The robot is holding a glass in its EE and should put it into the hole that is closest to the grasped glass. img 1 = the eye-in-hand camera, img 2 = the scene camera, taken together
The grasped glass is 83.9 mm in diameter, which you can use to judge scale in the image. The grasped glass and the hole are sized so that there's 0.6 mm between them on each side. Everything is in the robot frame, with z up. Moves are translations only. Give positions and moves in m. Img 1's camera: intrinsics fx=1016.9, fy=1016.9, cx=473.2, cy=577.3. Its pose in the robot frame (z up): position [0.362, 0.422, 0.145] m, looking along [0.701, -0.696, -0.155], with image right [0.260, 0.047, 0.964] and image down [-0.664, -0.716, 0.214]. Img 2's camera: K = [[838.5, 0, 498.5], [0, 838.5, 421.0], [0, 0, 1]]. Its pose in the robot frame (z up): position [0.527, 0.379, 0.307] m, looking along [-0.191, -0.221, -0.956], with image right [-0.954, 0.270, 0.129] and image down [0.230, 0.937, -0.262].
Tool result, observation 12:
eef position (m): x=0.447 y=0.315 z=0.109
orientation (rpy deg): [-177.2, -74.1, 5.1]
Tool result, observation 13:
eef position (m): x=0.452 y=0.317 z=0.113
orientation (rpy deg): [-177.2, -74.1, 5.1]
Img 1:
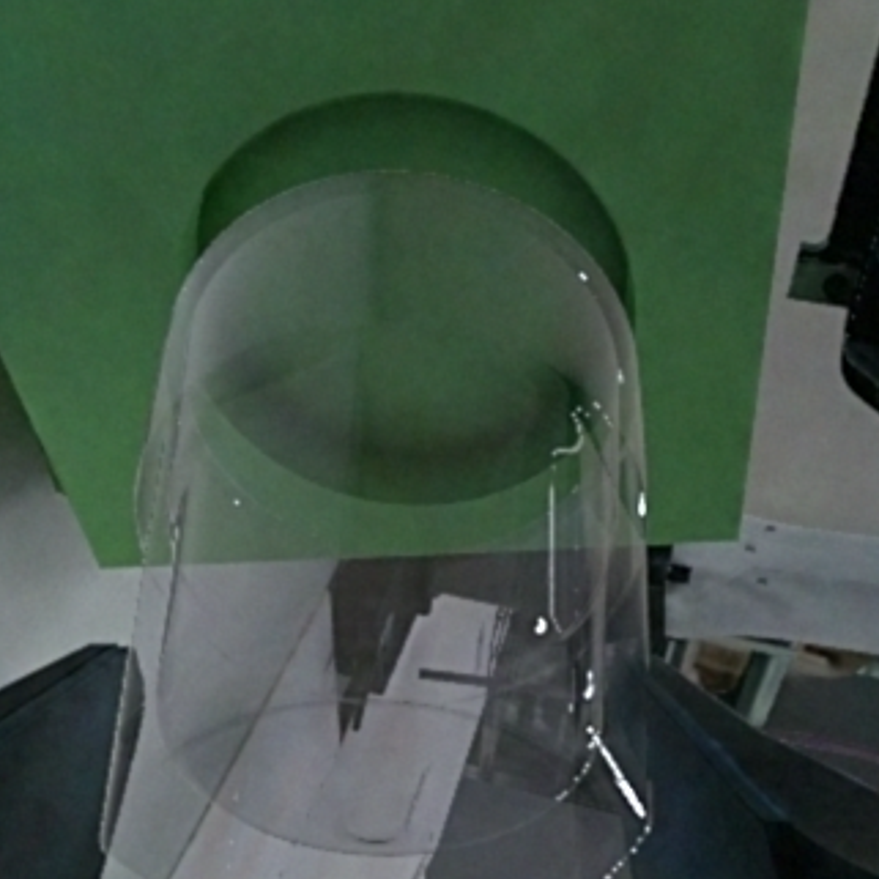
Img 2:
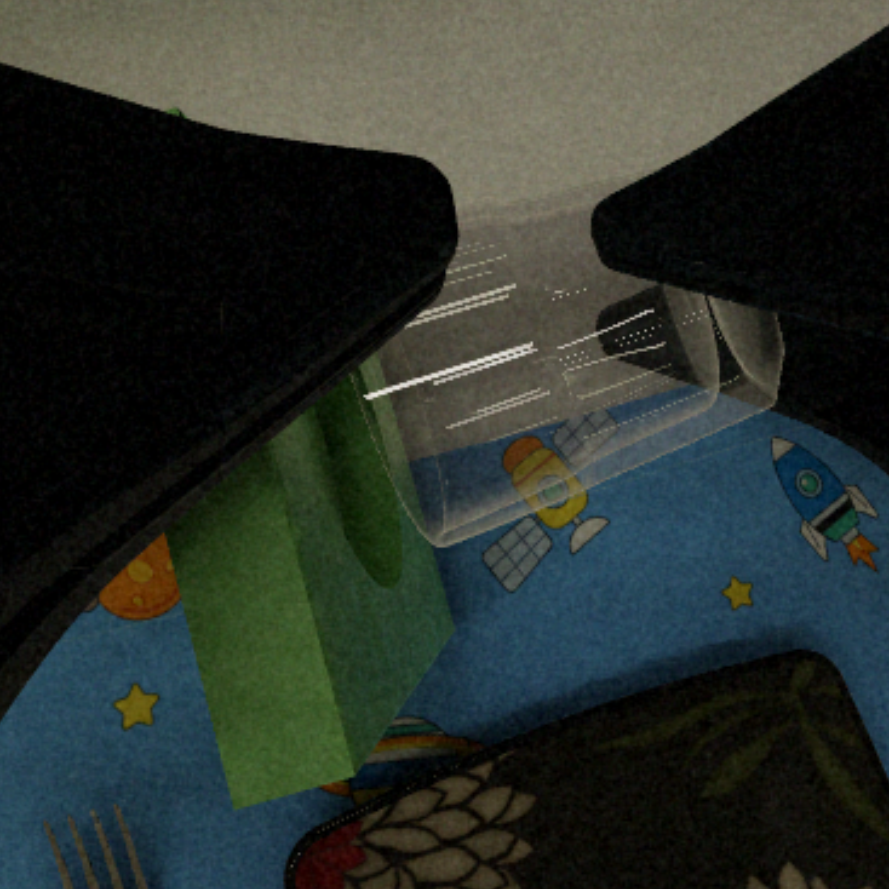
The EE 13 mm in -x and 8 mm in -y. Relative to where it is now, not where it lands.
x=-0.013 y=-0.008 z=0.000
